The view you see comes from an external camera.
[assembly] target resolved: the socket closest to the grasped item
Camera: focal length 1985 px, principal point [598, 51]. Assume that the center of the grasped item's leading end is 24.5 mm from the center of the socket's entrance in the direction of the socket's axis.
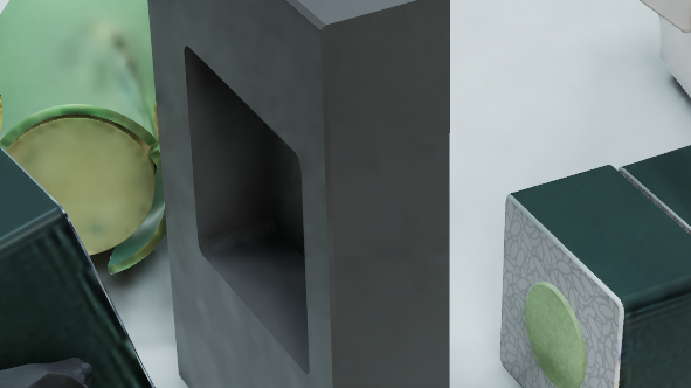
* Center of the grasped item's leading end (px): [81, 267]
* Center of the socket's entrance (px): [245, 207]
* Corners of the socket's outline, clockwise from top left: [183, 41], [300, 157], [309, 378], [198, 250]
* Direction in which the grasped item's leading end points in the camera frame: [0.79, -0.48, 0.38]
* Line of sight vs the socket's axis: 70°
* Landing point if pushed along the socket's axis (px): [237, 217]
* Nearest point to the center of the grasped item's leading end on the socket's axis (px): [88, 257]
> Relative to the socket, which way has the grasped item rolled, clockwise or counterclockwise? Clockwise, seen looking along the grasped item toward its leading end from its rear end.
Counterclockwise
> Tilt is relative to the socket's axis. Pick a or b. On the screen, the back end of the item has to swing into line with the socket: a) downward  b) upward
b
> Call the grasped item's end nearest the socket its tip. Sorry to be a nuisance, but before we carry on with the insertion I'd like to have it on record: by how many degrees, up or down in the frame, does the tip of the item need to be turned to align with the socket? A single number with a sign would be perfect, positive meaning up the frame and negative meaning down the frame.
-13°
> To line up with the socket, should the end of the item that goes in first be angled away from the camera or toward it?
away
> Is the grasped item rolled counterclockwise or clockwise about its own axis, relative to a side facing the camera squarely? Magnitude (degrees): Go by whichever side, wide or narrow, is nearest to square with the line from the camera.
Clockwise, 26°
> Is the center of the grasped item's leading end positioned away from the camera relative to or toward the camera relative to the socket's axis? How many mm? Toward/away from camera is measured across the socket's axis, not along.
Away, 5 mm
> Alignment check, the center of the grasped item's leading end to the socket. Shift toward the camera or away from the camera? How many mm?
Toward, 5 mm
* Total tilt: 15°
